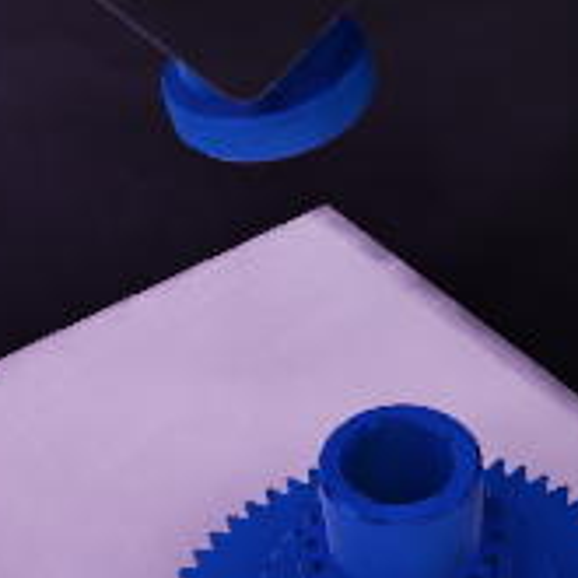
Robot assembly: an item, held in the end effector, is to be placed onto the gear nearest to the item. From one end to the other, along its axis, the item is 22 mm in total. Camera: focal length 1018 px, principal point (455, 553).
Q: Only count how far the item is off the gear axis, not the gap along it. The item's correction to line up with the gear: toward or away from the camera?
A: Toward
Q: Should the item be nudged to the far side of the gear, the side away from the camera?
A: No
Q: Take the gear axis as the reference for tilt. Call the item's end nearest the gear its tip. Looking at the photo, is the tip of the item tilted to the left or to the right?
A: To the right.
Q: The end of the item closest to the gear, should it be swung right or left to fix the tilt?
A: It should be swung left.
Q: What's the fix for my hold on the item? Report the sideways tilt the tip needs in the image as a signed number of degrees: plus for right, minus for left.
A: -7.6°
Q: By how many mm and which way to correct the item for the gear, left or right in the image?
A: 6.6 mm right
